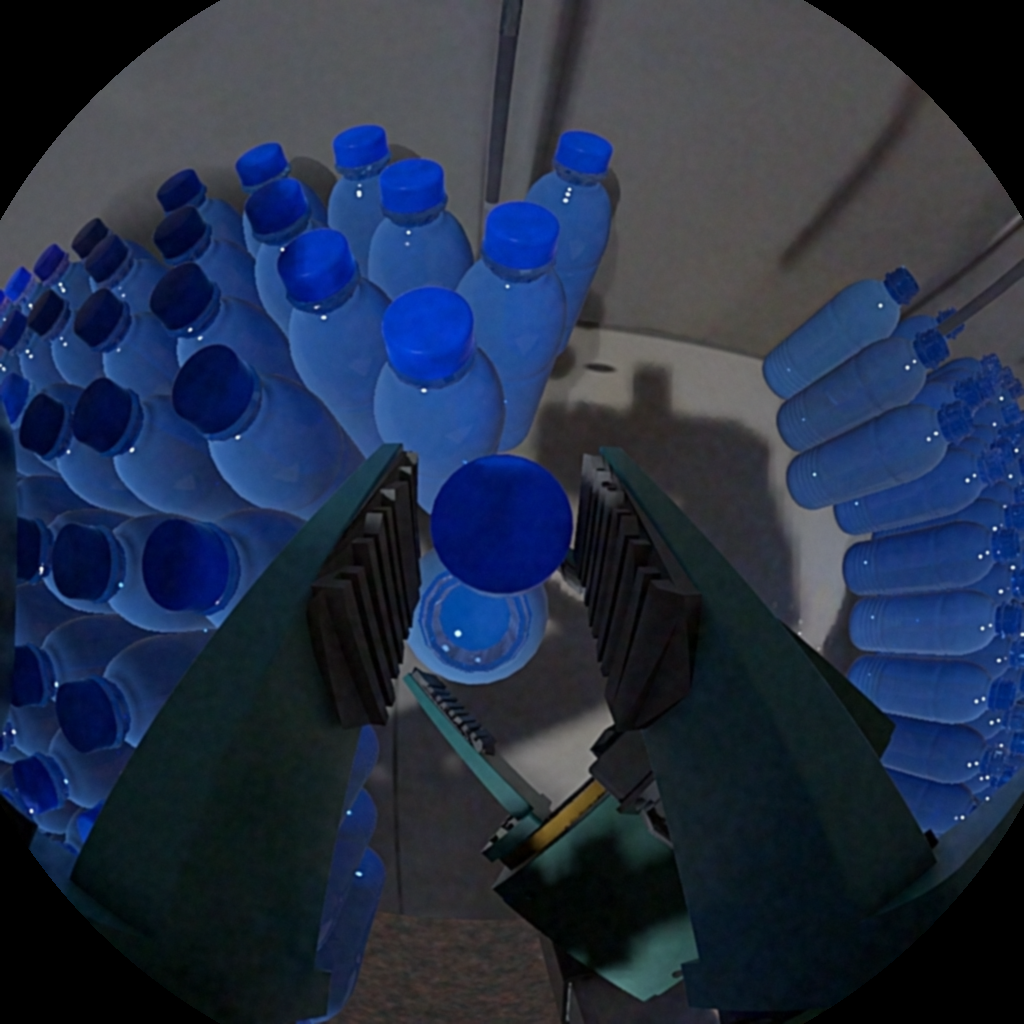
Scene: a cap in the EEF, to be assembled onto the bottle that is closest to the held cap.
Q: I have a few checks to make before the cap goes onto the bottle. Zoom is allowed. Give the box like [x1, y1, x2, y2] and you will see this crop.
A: [280, 330, 680, 730]
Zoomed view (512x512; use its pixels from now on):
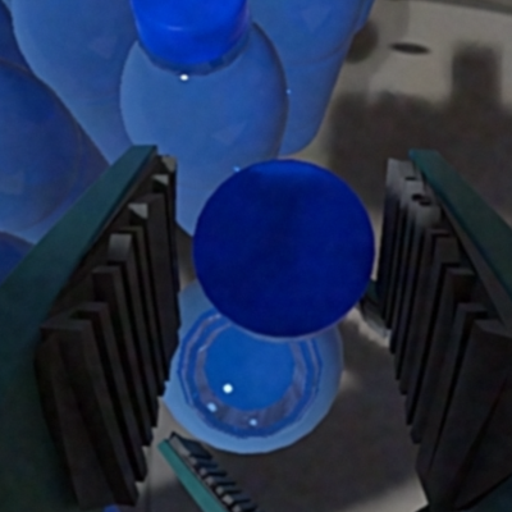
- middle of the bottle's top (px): (250,373)
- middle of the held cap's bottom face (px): (283,259)
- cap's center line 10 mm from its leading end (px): (284,247)
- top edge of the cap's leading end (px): (284,180)
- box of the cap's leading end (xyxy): [201, 180, 366, 343]
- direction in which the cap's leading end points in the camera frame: [-0.03, 0.23, 0.97]
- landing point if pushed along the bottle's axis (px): (280,265)

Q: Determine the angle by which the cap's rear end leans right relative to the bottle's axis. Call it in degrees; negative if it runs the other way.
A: -4

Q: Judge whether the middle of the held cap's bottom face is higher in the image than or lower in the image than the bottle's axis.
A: higher

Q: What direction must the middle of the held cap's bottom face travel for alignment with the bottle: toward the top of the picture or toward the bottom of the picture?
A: down

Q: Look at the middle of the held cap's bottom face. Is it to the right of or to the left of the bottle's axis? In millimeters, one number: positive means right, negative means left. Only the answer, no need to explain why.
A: 6

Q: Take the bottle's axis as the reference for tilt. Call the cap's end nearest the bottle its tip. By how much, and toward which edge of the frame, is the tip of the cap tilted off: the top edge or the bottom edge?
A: 3° toward the bottom edge

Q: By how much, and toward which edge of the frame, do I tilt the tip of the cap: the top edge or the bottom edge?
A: 3° toward the top edge
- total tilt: 5°
